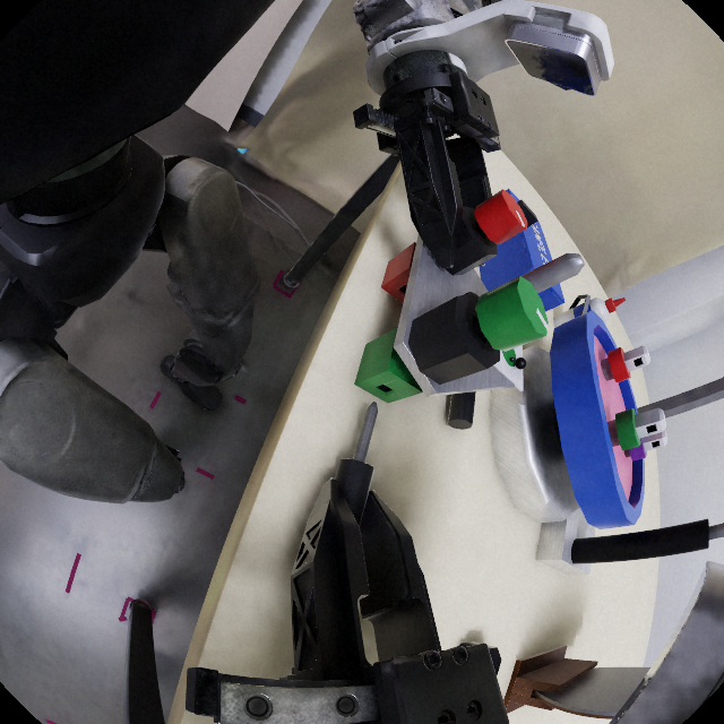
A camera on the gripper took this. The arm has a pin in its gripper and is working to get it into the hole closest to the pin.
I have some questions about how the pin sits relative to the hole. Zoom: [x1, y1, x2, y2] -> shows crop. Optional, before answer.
[320, 330, 460, 470]
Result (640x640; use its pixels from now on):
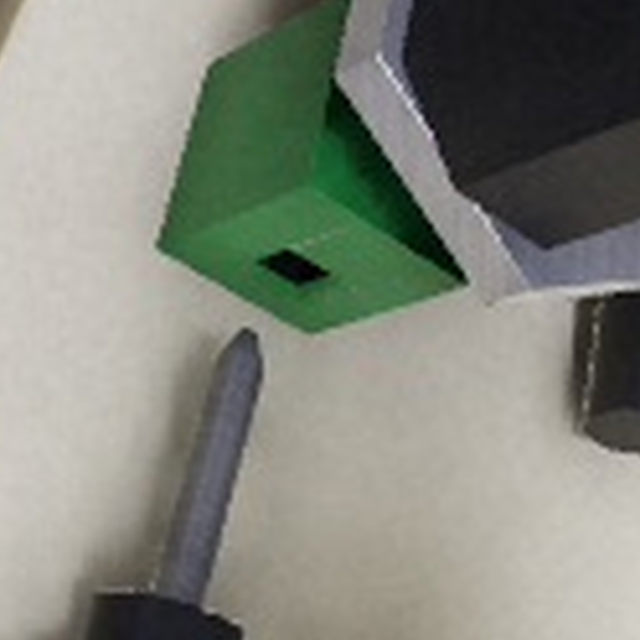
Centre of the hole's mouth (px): (293, 271)
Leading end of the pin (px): (249, 330)
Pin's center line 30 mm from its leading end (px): (170, 623)
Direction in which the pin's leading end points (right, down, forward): [0.25, -0.83, 0.49]
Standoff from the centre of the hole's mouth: 9 mm
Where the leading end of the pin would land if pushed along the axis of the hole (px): (270, 247)
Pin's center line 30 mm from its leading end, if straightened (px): (171, 622)

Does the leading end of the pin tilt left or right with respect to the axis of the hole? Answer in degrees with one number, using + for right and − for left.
0

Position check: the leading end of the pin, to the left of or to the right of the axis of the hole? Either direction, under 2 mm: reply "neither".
Left
